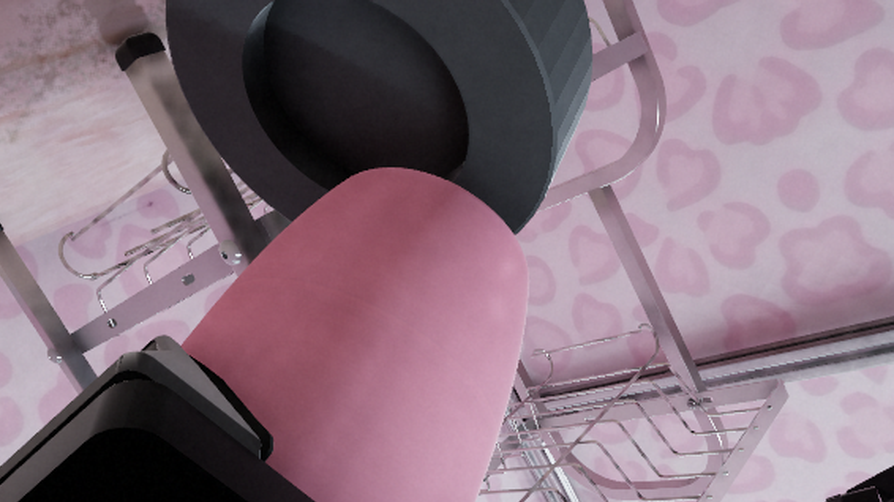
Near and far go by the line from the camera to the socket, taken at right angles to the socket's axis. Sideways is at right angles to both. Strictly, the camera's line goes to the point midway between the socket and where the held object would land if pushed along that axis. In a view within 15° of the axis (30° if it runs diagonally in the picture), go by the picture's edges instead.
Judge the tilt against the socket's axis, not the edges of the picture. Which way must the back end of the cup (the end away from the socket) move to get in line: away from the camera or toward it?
Toward it
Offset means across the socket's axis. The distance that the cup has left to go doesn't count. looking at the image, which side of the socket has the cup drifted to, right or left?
right
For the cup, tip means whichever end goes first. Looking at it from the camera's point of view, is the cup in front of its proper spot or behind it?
behind
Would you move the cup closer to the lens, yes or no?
Yes
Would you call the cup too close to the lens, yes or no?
No
